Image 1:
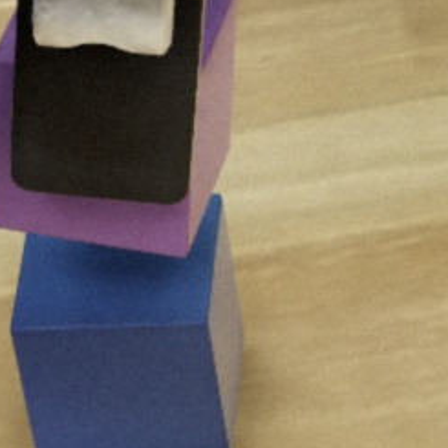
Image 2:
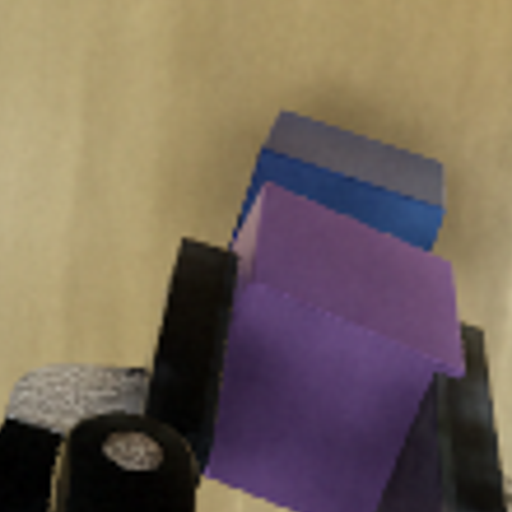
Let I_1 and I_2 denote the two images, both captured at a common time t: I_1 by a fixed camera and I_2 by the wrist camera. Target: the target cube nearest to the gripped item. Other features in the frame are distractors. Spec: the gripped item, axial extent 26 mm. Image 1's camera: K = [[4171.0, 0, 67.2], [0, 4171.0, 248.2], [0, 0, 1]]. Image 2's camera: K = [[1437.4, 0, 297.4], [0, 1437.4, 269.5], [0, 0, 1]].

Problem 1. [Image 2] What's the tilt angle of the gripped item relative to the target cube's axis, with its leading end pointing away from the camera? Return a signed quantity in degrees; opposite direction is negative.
-9

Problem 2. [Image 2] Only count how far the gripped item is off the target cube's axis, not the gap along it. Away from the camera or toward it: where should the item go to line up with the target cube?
Toward it

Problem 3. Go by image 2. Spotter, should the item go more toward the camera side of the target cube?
Yes

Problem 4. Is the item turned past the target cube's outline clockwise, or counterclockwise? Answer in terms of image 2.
clockwise

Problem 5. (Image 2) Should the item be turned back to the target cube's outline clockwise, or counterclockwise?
counterclockwise
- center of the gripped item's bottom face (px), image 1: (111, 188)
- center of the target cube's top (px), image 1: (116, 259)
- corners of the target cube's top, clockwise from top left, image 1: (29, 199), (223, 190), (207, 322), (6, 330)
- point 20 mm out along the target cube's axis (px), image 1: (94, 139)
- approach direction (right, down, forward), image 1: [0.15, 0.76, 0.64]
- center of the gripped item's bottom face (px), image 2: (315, 302)
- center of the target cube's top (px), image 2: (323, 266)
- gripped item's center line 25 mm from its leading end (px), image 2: (309, 415)
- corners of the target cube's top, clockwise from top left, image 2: (260, 145), (448, 209), (383, 382), (203, 321)
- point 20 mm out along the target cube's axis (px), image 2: (310, 318)
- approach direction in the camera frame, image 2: [0.09, -0.31, 0.95]
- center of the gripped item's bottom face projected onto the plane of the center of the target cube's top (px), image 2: (322, 273)
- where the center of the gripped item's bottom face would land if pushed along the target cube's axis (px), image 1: (123, 257)

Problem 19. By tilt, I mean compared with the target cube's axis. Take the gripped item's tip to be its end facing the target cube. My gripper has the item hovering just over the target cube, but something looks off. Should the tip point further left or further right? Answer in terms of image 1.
Further right.
